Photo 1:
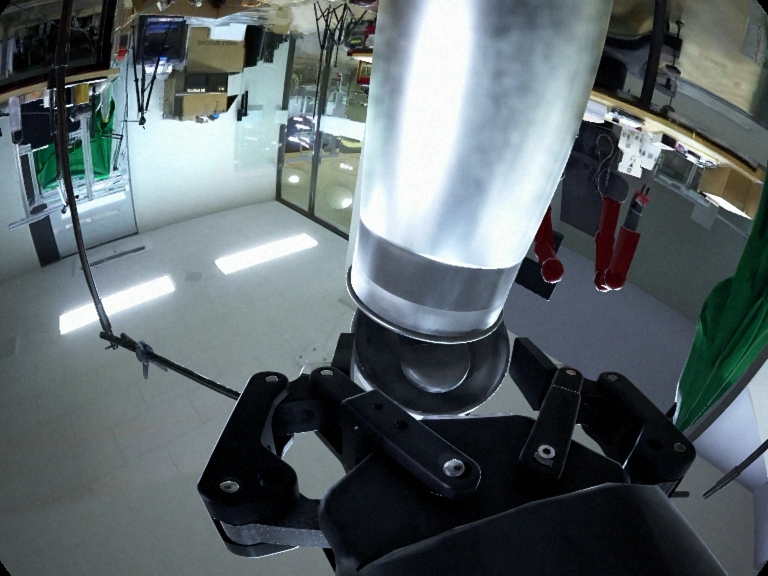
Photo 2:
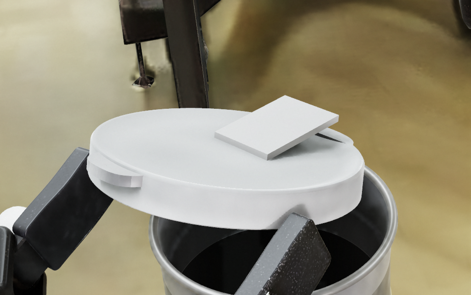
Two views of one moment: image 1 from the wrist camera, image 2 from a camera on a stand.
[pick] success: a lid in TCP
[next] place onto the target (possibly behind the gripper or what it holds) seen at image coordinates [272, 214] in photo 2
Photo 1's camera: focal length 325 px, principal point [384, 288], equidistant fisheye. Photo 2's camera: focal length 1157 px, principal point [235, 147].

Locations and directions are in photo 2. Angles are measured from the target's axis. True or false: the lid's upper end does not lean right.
false
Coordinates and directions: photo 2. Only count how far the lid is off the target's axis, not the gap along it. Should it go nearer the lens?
No
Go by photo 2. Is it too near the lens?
Yes
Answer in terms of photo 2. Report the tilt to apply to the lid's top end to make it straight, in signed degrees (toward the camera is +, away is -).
+19°
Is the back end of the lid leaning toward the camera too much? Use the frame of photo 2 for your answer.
No
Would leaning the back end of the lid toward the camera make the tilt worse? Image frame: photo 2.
No
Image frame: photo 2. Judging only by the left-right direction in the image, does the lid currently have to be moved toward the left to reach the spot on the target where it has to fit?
No
